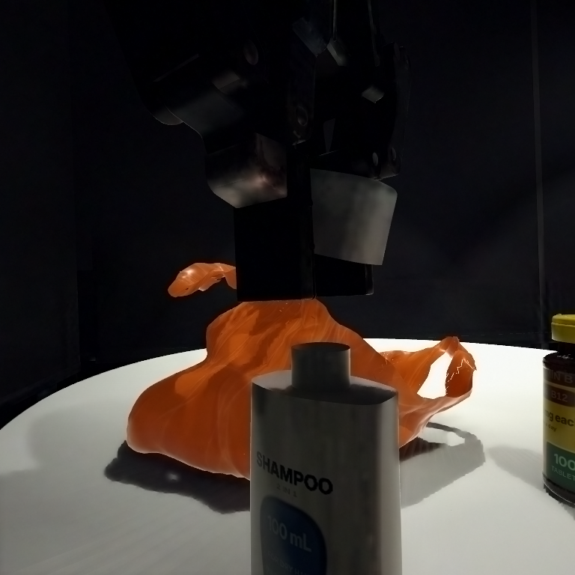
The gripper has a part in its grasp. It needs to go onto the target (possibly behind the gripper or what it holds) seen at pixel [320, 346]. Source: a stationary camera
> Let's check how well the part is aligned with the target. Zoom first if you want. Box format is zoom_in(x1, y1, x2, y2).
zoom_in(150, 140, 410, 400)
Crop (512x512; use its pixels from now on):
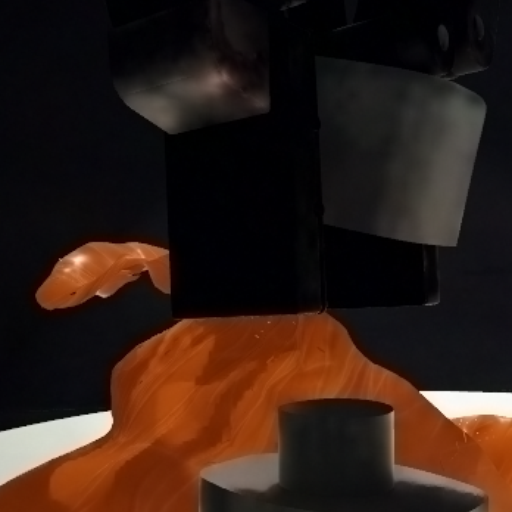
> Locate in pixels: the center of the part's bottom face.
(308, 216)
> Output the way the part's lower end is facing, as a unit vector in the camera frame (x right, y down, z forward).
[-0.18, 0.97, 0.16]
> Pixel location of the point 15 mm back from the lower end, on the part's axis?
(327, 118)
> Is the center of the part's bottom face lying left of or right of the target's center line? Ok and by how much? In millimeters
4 mm left
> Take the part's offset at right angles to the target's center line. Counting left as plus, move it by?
-4 mm
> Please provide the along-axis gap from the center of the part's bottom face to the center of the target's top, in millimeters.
29
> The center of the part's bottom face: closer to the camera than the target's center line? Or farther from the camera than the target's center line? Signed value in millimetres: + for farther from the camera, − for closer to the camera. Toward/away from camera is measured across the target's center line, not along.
-1
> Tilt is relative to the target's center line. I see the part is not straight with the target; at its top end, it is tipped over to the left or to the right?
It is tipped to the right.
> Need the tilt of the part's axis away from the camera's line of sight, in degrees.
87
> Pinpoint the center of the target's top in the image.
(335, 406)
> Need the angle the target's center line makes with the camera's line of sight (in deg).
81
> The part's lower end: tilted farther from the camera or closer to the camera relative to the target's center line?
farther
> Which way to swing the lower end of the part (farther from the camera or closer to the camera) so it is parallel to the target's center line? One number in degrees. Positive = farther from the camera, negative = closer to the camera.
-8
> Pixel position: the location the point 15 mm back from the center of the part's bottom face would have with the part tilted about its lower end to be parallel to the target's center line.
(308, 118)
